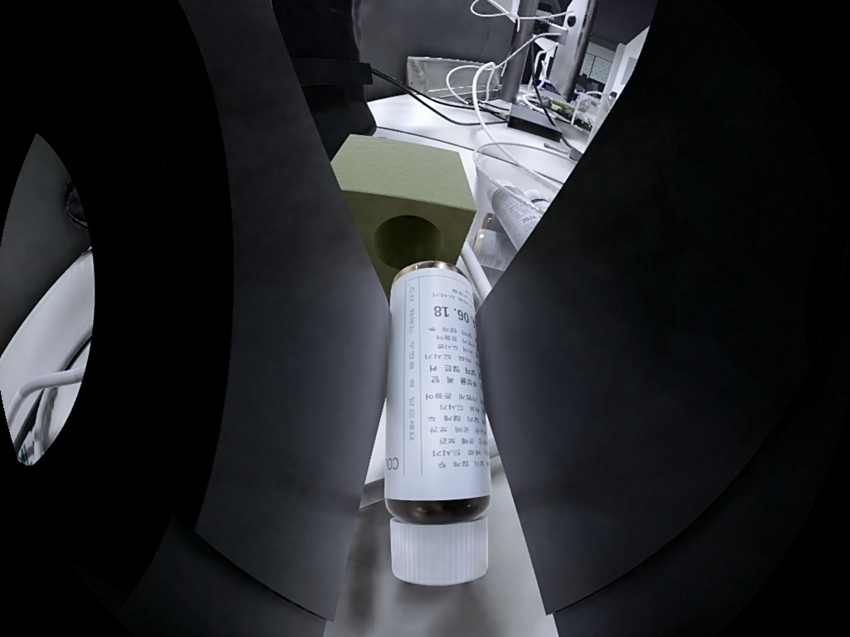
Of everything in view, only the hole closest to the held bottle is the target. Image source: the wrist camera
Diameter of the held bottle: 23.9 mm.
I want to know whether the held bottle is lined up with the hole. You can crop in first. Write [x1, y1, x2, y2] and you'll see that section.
[160, 110, 630, 580]
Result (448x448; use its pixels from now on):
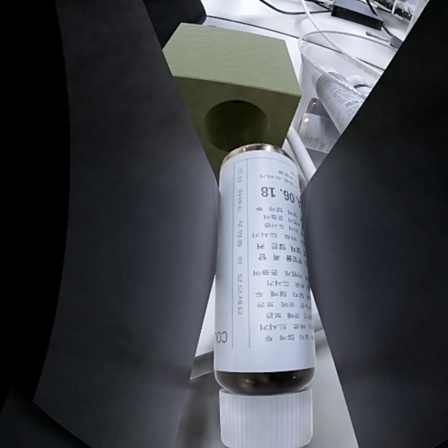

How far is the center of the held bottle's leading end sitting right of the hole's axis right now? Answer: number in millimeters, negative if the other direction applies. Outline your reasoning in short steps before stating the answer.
Leading end at (258,166), hole at (235,128)
Gap along the axis ≈ 19.9 mm
Pushed straight in, it lands at (256,127)
Its miss has a component of 20.8 px right
Scale that way ≈ 2.73 px/mm
Offset = 20.8 / 2.73 = 7.6 mm
Answer: 7.6

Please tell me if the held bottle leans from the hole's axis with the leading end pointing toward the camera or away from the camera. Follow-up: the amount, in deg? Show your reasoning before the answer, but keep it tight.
If it were straight, the held bottle would be seen about 45° from end-on
It's seen about 52° from end-on
Its rear end leans 52 - 45 = 7° away from the camera, so its leading end points toward the camera
Answer: Toward, 7°

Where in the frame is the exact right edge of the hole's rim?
(269,128)

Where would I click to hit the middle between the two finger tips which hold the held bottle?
(256,214)

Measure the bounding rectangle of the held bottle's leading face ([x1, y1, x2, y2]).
[221, 140, 294, 186]

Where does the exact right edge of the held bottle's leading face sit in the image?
(294,166)

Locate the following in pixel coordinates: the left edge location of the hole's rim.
(202,128)

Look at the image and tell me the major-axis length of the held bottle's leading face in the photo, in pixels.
74 px

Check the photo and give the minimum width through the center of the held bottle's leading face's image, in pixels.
45 px

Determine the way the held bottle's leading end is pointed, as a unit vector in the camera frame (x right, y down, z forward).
[-0.02, -0.85, 0.52]

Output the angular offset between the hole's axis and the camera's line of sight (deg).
38°
